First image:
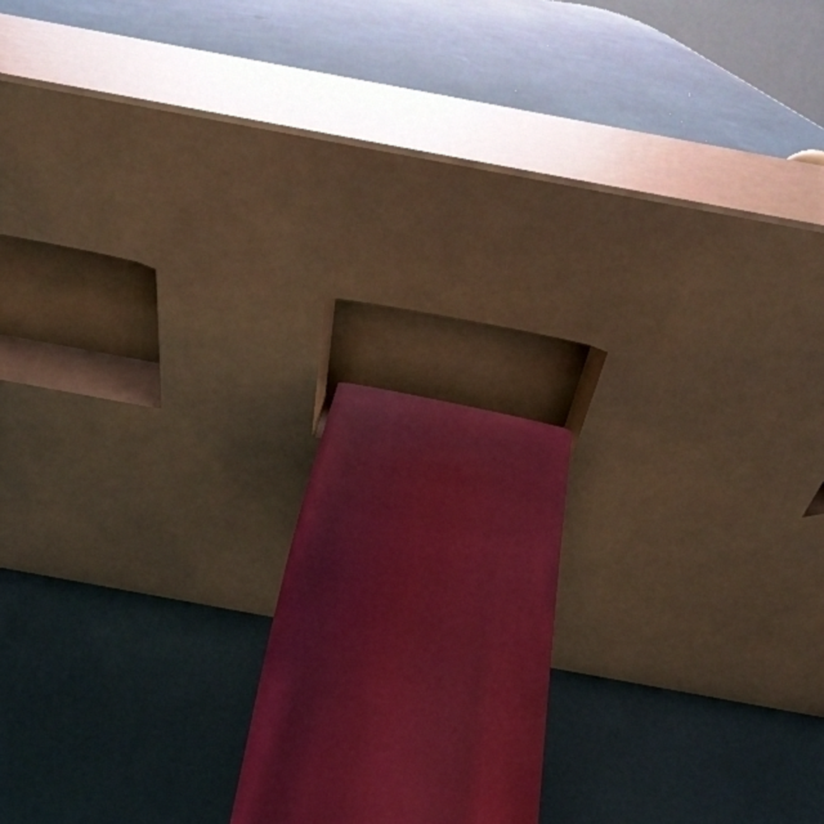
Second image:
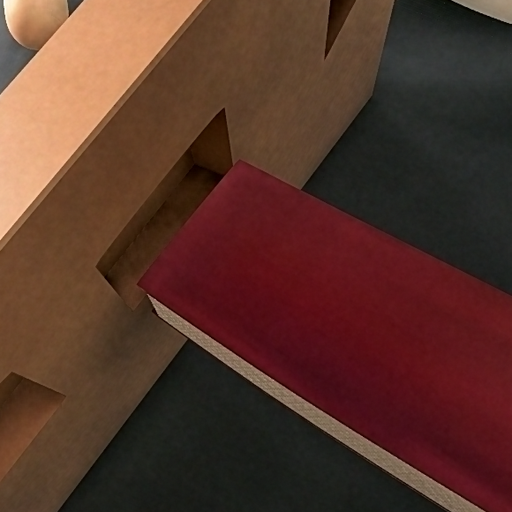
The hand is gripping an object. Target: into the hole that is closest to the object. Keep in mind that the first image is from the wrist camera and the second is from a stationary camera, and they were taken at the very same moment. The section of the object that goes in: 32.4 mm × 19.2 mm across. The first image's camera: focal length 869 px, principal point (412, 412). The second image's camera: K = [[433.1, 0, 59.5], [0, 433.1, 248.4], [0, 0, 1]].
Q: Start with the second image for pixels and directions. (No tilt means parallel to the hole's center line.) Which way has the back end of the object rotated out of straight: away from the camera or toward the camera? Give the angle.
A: Away from the camera, 4°
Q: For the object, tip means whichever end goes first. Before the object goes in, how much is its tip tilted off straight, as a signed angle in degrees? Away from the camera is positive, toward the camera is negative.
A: -4°
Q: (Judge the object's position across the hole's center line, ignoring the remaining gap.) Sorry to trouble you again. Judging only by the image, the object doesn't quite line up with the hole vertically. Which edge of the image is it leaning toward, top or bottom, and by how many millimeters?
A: Bottom, 2.4 mm
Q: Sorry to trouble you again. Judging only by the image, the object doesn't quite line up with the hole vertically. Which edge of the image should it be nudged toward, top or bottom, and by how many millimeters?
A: Top, 2.4 mm
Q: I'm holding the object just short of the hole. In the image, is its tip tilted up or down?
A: Up
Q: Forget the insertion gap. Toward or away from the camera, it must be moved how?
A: Toward the camera
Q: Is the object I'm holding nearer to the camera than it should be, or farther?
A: It's farther than it should be.
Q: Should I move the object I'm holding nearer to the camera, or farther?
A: I should move it nearer.
